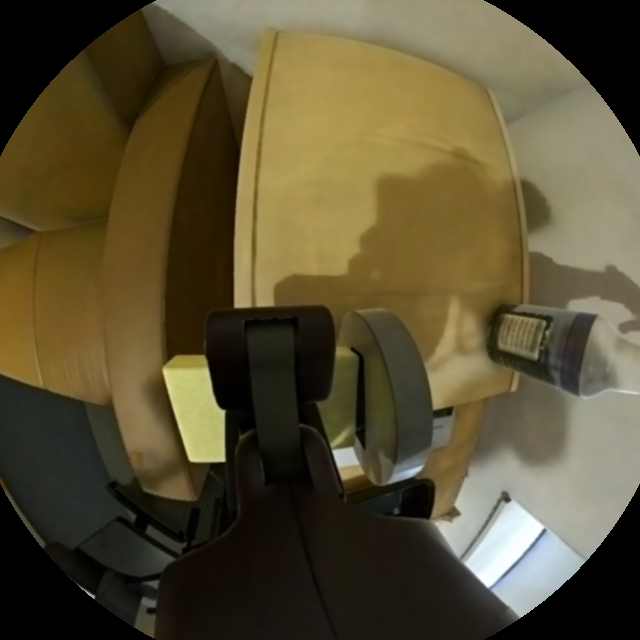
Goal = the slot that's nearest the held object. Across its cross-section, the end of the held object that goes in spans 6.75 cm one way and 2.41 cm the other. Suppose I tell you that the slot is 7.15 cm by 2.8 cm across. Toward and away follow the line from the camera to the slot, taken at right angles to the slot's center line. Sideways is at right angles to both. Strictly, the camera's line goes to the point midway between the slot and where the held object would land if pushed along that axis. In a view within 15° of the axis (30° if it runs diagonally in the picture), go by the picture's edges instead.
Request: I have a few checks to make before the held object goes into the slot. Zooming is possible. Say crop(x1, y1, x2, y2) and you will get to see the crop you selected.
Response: crop(120, 250, 390, 520)
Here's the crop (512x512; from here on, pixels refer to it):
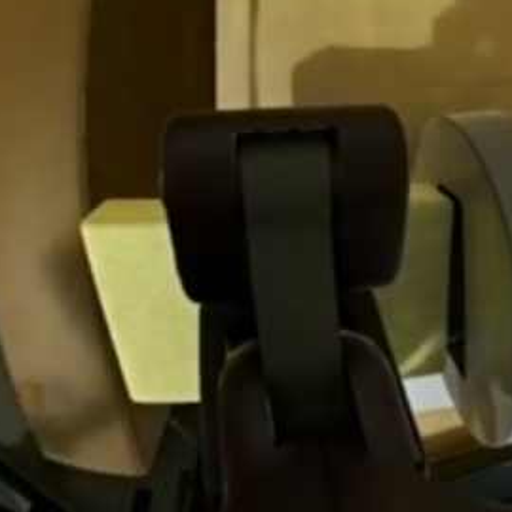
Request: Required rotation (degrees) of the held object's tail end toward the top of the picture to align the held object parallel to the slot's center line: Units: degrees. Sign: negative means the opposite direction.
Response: -1
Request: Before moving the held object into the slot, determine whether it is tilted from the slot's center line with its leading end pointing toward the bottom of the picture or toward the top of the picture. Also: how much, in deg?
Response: Down, 1°
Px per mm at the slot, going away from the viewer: 0.7
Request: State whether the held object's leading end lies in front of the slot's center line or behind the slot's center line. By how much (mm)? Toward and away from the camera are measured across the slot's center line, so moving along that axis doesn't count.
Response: Unclear from this view: probably between 8.0 mm in front and 3.0 mm behind. A closer look or another angle would help.
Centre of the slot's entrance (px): (452, 284)
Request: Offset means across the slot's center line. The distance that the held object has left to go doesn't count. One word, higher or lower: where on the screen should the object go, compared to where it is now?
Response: lower
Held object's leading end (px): (440, 280)
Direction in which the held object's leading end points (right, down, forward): [0.97, -0.05, 0.25]
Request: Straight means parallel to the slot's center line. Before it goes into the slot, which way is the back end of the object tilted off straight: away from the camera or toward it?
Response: The back end is tilted 7° toward the camera.
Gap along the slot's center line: 4.8 mm
